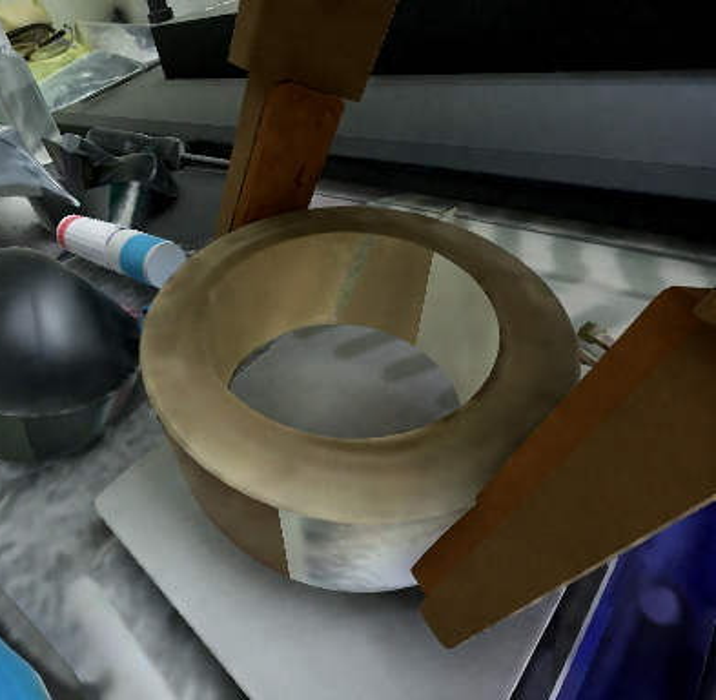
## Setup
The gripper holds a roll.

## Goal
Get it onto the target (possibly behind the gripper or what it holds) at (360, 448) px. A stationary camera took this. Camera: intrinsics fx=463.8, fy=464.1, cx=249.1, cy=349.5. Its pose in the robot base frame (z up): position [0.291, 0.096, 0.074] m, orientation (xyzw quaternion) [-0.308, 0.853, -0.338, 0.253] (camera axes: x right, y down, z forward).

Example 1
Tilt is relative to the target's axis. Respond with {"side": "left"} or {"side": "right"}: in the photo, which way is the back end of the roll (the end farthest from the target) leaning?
{"side": "right"}
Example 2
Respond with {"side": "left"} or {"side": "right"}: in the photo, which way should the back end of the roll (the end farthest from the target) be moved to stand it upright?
{"side": "left"}
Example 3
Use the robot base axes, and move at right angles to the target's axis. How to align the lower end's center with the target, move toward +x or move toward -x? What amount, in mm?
-x, 2.1 mm
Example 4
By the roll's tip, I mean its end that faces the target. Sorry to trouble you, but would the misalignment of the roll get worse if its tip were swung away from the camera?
Yes
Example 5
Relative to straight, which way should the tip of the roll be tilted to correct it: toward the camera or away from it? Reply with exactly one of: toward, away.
toward
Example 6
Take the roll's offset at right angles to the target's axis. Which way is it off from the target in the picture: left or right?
Left
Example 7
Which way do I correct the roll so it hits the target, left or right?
right
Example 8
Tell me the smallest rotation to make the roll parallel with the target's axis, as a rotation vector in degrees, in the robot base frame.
[-1, 7, 0]
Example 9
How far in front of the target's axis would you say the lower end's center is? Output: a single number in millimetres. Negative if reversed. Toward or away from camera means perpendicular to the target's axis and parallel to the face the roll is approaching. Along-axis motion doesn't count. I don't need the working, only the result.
-0.3
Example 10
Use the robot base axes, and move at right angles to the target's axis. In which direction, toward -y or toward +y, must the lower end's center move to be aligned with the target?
-y
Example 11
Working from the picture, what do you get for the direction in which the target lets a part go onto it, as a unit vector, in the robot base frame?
[0.00, 0.00, -1.00]
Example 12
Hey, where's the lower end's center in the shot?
(338, 405)
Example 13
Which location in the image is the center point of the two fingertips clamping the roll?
(323, 393)
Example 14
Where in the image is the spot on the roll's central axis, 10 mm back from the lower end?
(339, 362)
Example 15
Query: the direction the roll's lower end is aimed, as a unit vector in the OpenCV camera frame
[0.12, 0.69, 0.71]
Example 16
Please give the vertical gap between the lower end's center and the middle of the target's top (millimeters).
11.5 mm
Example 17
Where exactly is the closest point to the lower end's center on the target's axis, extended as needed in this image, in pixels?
(355, 404)
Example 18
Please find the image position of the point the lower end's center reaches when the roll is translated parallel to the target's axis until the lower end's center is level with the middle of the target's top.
(345, 449)
